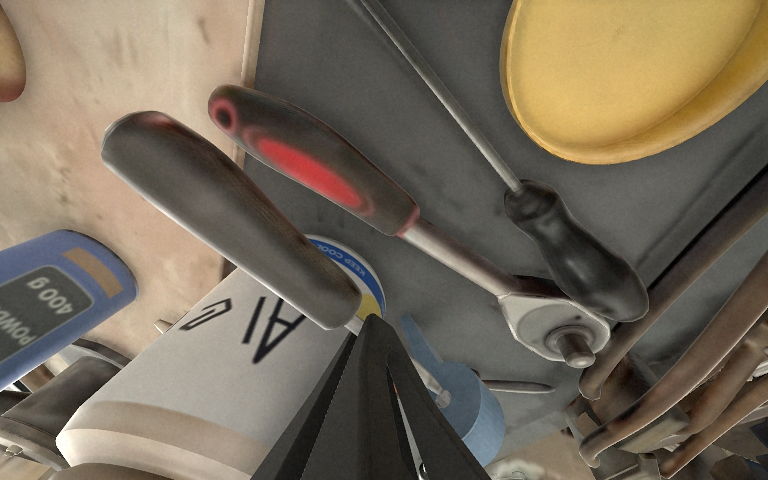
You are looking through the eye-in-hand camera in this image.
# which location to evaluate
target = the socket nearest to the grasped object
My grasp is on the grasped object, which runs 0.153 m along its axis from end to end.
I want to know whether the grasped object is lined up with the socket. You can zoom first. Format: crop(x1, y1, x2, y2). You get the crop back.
crop(380, 330, 480, 430)
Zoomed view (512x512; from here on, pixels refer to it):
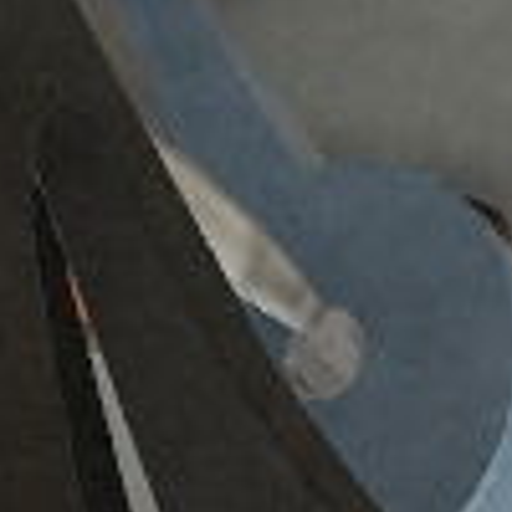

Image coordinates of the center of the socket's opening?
[323, 351]

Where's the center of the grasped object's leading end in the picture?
[312, 315]

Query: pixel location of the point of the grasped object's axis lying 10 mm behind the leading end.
[249, 261]

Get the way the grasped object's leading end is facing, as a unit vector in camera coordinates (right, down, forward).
[0.65, 0.69, 0.32]

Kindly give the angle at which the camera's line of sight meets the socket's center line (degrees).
41°

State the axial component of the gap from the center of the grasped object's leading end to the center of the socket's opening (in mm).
3.6 mm

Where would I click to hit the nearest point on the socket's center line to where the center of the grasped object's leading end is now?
[302, 331]

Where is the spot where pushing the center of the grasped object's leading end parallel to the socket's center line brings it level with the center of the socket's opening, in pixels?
[333, 336]
